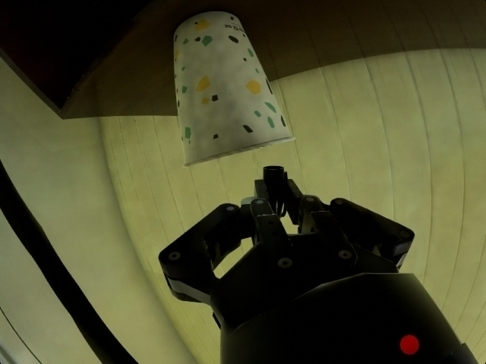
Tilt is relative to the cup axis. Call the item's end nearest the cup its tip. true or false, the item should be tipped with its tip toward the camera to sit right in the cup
false
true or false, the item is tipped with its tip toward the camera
true
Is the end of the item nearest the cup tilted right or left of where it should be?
right
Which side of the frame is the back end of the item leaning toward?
Left
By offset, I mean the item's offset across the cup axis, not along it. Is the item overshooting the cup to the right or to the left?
right
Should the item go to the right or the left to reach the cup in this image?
The left
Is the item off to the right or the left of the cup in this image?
The right
